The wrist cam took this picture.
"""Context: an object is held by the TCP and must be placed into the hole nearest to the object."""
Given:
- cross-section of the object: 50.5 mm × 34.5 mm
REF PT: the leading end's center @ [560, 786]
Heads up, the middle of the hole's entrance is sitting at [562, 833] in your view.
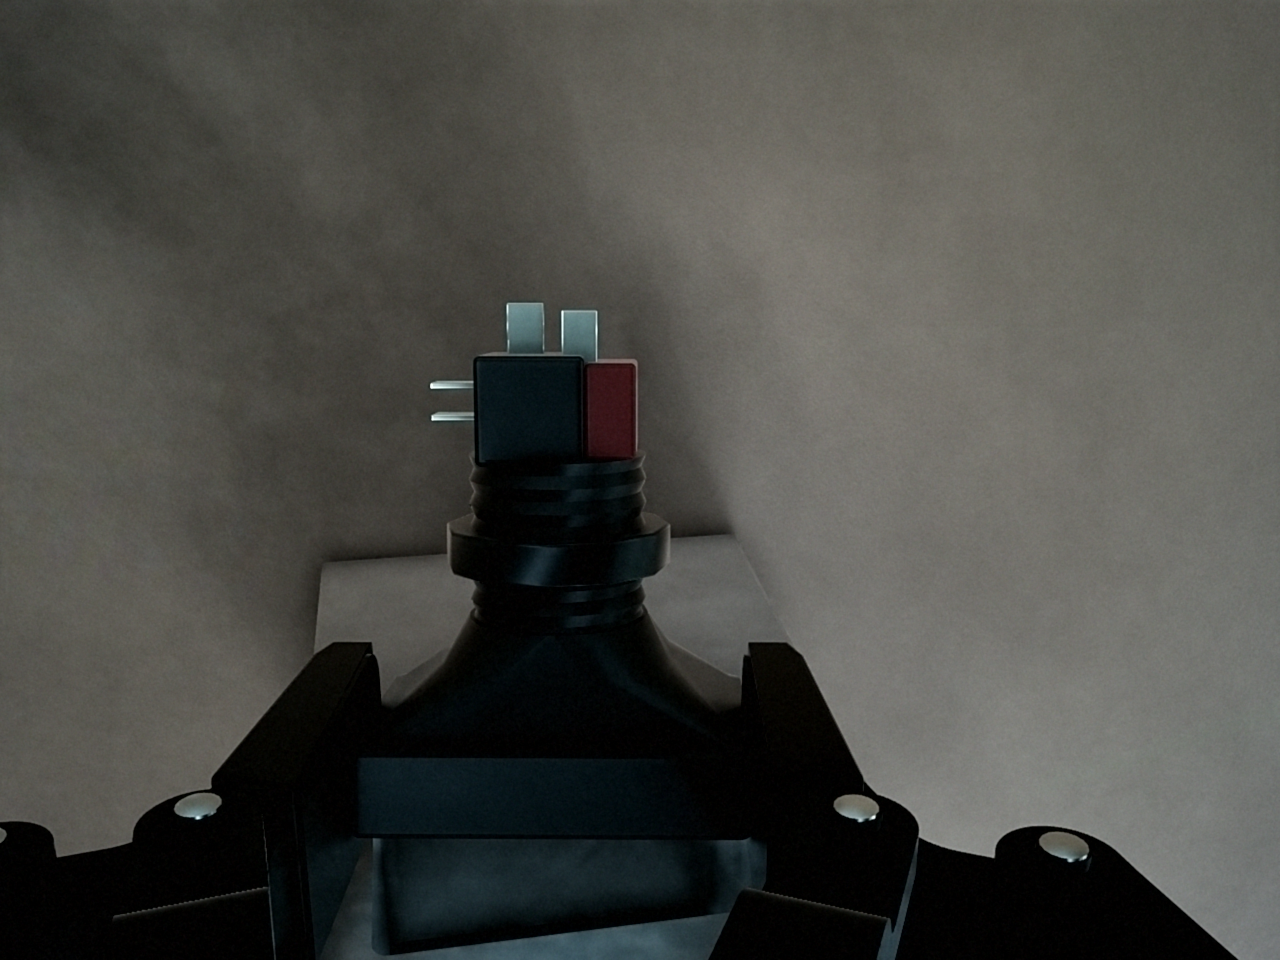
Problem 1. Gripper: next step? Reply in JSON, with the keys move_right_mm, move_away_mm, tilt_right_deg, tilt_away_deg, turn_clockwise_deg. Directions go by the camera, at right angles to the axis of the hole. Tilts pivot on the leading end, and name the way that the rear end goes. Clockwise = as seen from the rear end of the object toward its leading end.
{"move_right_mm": 0.1, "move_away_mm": 0.4, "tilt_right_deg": 0, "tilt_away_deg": -18, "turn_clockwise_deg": -11}

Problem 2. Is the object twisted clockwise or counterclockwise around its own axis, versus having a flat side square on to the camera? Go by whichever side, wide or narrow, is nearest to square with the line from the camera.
Clockwise

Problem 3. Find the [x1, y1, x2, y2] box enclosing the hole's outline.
[371, 736, 776, 957]

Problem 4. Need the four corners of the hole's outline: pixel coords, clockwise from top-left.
[374, 769], [712, 736], [776, 906], [371, 957]

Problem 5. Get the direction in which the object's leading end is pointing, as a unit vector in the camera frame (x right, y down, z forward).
[0.00, 0.99, 0.14]

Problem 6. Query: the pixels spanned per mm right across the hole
7.2

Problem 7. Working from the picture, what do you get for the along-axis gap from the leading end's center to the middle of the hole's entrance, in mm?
8.6
